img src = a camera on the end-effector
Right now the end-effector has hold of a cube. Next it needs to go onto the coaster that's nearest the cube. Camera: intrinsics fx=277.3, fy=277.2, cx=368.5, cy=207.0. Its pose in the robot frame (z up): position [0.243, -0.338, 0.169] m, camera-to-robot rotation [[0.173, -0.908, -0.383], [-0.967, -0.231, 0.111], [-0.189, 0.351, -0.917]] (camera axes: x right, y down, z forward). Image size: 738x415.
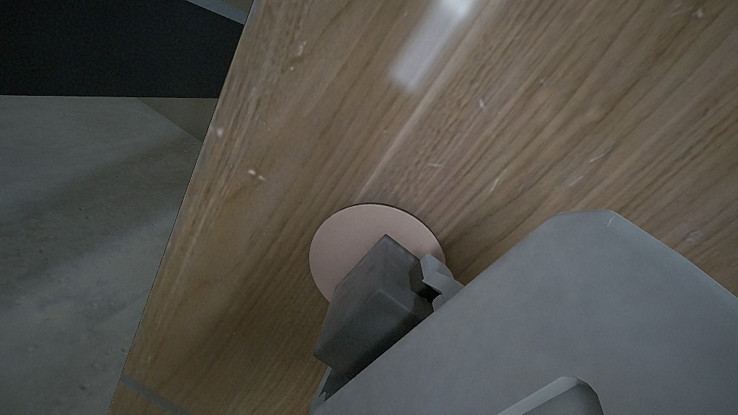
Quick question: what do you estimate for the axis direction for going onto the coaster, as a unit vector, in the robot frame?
[0.00, 0.00, -1.00]

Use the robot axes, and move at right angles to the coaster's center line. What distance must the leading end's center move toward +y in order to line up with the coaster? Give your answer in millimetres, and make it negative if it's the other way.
+14.3

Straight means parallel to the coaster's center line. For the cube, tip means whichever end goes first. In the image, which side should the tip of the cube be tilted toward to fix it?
Right

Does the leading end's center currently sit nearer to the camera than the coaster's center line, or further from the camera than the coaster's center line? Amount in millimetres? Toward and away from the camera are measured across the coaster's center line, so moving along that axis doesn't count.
3.2 mm nearer

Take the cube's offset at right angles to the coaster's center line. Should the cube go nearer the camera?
No

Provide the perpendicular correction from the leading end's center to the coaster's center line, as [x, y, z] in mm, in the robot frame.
[-3.1, 14.3, 0.0]

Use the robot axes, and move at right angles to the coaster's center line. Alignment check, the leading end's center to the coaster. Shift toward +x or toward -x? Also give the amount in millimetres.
3.1 mm -x
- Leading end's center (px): [392, 285]
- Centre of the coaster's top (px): [374, 269]
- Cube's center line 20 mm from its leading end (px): [391, 307]
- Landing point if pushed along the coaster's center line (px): [395, 271]
